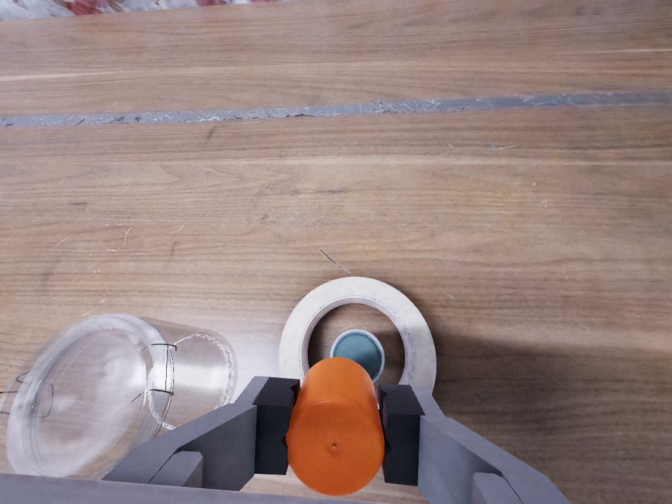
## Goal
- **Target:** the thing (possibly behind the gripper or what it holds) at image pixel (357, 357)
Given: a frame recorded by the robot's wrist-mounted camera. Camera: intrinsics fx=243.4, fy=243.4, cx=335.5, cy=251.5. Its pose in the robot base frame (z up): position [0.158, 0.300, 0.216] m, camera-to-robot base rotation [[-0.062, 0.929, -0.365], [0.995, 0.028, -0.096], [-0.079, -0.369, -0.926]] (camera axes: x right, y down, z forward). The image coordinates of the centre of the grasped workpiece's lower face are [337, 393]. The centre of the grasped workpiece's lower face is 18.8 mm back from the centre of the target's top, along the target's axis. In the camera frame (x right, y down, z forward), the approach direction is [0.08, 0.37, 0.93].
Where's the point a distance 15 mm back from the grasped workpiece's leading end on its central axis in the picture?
[335, 423]
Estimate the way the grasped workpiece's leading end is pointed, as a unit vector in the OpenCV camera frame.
[0.04, 0.00, 1.00]
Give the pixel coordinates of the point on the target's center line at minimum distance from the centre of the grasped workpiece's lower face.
[357, 358]
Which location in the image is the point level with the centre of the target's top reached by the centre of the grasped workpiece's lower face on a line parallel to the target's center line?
[340, 386]
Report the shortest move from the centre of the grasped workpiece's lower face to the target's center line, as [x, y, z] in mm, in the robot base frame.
[-11.9, 6.7, 0.0]
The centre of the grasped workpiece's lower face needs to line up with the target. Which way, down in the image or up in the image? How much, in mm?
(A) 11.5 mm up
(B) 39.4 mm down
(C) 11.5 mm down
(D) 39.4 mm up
A
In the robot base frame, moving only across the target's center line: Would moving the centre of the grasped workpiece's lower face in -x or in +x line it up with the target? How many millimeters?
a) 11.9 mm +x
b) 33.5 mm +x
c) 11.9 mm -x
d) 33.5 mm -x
c
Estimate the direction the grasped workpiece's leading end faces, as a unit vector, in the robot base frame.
[-0.37, -0.05, -0.93]
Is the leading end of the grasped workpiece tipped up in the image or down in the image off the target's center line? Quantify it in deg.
21.8° up
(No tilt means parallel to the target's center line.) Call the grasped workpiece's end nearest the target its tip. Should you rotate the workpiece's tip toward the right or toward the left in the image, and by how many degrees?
Toward the right, 1.8°
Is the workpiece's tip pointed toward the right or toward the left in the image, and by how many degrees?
Toward the left, 1.8°
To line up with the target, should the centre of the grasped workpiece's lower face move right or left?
right
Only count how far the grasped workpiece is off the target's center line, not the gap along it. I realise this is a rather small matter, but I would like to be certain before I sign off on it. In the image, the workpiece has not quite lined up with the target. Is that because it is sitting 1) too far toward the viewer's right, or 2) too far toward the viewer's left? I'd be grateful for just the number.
2
